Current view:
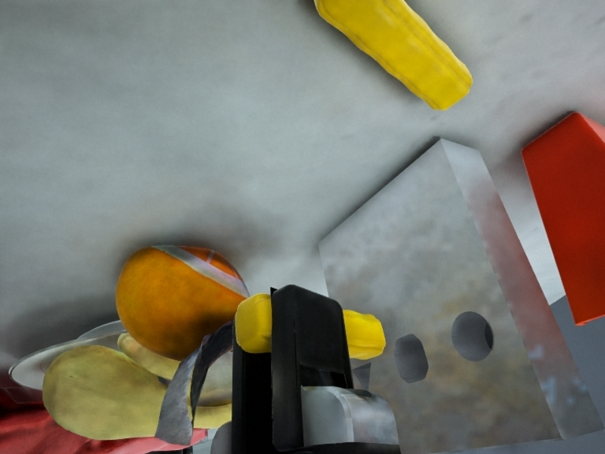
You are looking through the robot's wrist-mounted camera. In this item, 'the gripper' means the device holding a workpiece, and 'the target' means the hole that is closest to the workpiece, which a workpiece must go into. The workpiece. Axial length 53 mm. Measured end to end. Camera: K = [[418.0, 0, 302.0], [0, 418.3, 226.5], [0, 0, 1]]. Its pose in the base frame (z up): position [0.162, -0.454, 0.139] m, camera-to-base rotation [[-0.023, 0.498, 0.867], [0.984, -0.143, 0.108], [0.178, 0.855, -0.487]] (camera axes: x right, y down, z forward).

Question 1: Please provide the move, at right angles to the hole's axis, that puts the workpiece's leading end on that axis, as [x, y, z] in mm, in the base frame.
[2.2, -1.2, 7.0]
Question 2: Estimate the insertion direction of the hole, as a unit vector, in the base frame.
[0.48, 0.88, 0.00]
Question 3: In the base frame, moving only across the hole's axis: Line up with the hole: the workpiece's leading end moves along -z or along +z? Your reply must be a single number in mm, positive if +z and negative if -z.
7
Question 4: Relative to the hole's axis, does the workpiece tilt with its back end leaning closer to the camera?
Yes
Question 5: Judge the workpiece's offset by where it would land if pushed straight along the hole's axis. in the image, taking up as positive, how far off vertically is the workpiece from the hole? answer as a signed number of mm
+7 mm
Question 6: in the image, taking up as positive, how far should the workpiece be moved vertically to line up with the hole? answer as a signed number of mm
-7 mm
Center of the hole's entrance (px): [410, 358]
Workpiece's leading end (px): [371, 337]
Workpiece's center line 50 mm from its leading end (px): [255, 322]
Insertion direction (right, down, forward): [0.85, 0.12, 0.51]
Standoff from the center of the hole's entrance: 17 mm
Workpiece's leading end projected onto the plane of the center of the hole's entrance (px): [409, 336]
